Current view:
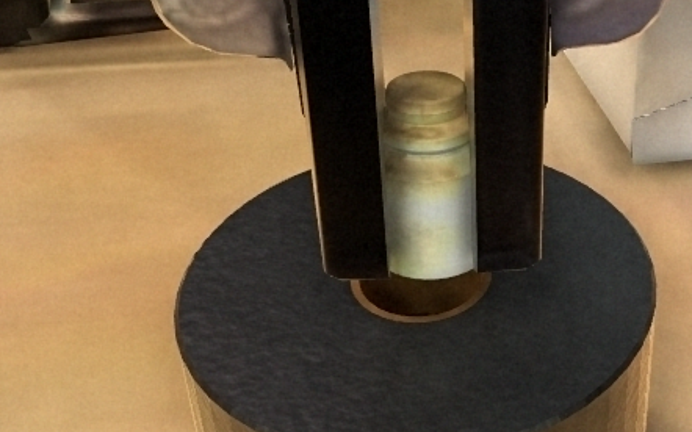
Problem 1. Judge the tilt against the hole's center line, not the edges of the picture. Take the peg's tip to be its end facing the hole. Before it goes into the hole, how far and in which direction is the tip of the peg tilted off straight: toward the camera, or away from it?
6° toward the camera

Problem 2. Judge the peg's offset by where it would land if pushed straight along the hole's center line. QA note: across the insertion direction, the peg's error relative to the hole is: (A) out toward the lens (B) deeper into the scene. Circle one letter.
A

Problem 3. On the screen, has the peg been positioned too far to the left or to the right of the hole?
It has been positioned too far to the right.
